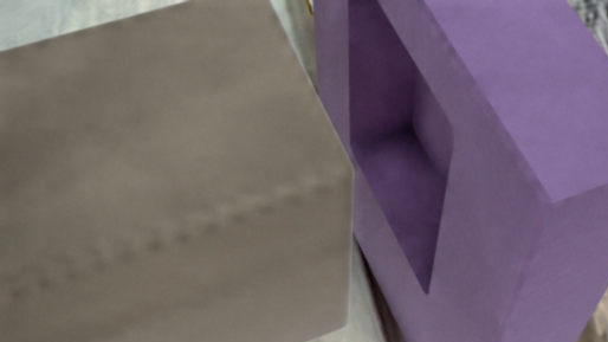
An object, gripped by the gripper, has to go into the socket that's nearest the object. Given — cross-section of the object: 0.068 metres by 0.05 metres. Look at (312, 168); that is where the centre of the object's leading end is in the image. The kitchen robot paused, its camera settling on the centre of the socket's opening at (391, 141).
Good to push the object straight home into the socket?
Not yet. Move the object 3.8 mm further from the camera. Then guide it straight in.
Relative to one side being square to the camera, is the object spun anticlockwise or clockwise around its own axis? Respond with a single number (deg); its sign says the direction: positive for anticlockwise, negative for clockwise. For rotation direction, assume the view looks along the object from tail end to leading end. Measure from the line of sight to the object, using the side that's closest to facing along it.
32
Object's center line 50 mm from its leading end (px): (82, 244)
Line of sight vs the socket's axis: 74°
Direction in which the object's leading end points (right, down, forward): [0.92, -0.32, 0.24]
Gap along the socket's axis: 20.0 mm
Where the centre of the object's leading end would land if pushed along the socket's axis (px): (395, 140)
